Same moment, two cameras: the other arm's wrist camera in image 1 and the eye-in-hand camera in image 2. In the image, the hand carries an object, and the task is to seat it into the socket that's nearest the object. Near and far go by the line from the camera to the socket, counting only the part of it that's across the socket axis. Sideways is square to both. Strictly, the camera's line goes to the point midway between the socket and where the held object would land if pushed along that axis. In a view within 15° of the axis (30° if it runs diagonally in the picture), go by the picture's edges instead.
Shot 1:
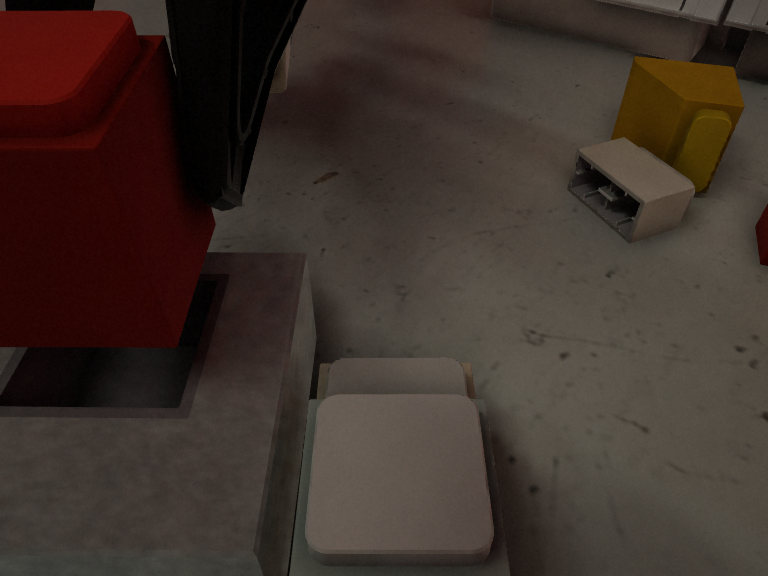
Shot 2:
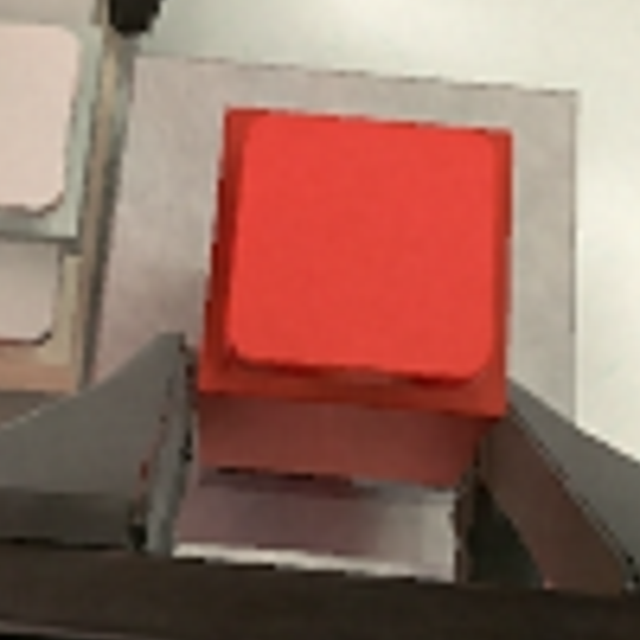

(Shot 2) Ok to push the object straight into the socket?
Not yet. Swing the object's tail end 2° down in the image, pivoting on its leading end. Move the object 3 mm right and 2 mm up in the image. Then guide it straight in.
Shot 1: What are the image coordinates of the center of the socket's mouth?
(117, 337)
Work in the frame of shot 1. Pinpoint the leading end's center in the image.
(112, 279)
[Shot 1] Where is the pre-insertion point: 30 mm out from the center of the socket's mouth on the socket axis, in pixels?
(59, 213)
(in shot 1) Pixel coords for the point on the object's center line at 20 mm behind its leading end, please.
(70, 191)
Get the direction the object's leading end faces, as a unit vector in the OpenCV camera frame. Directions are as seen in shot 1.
[0.01, 0.70, 0.72]
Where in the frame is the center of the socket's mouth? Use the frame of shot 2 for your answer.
(350, 358)
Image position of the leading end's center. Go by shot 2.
(336, 349)
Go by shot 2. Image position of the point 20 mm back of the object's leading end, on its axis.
(348, 304)
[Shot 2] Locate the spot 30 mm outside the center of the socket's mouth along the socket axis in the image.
(368, 302)
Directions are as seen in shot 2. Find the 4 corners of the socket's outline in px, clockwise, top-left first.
(240, 231), (475, 252), (466, 492), (217, 471)
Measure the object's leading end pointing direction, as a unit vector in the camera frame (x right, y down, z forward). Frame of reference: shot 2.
[-0.06, 0.42, 0.91]
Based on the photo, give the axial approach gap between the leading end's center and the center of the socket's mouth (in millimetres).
13
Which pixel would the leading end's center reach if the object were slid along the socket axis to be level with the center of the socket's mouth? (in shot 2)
(330, 372)
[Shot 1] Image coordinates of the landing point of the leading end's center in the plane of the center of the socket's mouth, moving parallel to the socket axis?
(133, 329)
